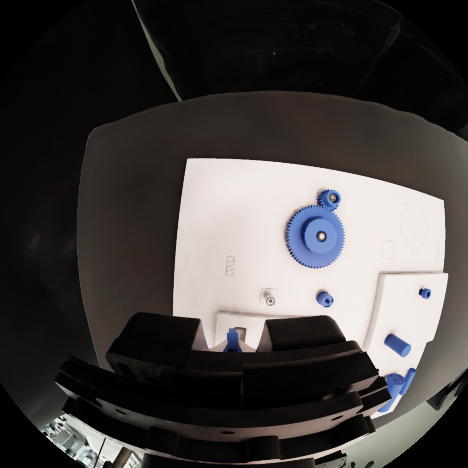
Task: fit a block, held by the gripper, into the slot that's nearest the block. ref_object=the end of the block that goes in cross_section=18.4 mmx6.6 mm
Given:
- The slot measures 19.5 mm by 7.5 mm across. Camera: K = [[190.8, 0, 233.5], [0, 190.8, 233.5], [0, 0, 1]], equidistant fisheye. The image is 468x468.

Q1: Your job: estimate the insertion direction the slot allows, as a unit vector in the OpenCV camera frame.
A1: [0.09, 0.05, 1.00]
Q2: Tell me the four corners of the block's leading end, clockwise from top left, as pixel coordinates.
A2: x=228, y=328, x=236, y=328, x=236, y=344, x=229, y=344
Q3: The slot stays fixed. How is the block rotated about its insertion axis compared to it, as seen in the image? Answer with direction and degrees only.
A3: counterclockwise 7 degrees
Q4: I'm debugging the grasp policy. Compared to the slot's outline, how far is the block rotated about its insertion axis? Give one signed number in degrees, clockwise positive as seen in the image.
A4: -7°
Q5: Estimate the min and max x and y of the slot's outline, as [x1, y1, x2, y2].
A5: [234, 329, 244, 345]
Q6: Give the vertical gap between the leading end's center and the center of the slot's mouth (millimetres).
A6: 21
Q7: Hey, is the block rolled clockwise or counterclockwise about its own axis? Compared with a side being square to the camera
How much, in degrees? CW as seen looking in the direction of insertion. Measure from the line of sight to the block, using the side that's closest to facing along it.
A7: 2° counterclockwise
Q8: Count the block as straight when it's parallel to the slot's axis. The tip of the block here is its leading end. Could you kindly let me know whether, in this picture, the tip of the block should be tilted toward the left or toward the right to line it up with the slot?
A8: The tip should be tilted toward the right.
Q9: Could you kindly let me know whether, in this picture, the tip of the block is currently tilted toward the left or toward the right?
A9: The tip is tilted toward the left.
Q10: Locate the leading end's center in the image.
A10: x=232, y=336
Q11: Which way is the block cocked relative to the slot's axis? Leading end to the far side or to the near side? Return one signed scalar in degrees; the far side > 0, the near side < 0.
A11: -4
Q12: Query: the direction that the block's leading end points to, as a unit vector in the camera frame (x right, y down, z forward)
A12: [-0.01, -0.04, 1.00]
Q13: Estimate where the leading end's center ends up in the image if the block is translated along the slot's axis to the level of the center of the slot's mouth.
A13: x=234, y=327
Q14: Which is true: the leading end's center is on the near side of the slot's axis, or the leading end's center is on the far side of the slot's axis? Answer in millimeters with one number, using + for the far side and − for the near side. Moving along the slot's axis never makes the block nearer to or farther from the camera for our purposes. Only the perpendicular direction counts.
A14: -11
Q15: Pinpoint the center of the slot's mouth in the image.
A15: x=239, y=337
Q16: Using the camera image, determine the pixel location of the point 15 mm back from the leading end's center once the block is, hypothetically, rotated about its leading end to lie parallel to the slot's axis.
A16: x=231, y=344
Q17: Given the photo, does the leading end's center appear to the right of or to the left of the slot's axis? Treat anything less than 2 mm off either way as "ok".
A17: left
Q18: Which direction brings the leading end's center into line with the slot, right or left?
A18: right
